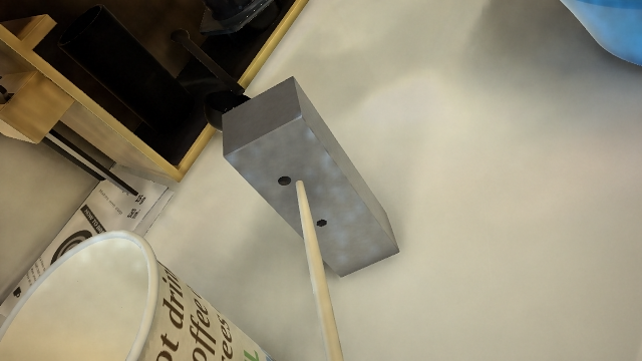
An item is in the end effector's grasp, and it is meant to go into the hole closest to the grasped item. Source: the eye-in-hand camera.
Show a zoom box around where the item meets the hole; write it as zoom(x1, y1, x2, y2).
zoom(250, 140, 360, 250)
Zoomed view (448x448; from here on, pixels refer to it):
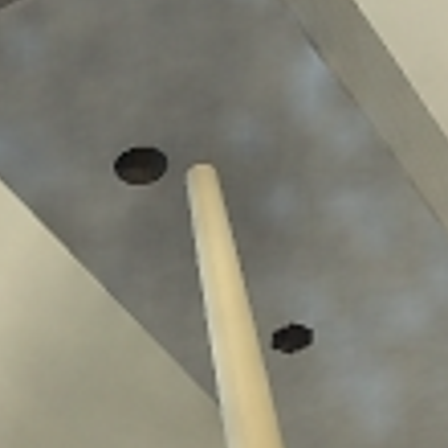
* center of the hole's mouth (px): (141, 166)
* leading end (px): (200, 174)
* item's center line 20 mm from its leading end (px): (226, 300)
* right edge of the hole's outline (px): (167, 161)
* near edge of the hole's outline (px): (137, 146)
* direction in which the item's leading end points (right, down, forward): [-0.16, -0.61, 0.77]
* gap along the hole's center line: 1.4 mm
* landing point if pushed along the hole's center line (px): (199, 165)
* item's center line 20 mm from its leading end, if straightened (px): (227, 316)

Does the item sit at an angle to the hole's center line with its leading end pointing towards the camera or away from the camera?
away

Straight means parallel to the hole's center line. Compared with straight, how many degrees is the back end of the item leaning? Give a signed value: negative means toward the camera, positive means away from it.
-6°

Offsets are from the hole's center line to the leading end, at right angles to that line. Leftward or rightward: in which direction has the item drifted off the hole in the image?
Rightward

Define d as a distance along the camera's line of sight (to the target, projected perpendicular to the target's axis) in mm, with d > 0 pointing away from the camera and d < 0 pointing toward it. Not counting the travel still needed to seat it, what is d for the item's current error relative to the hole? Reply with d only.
1.3

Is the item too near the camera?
No
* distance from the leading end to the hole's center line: 6.2 mm
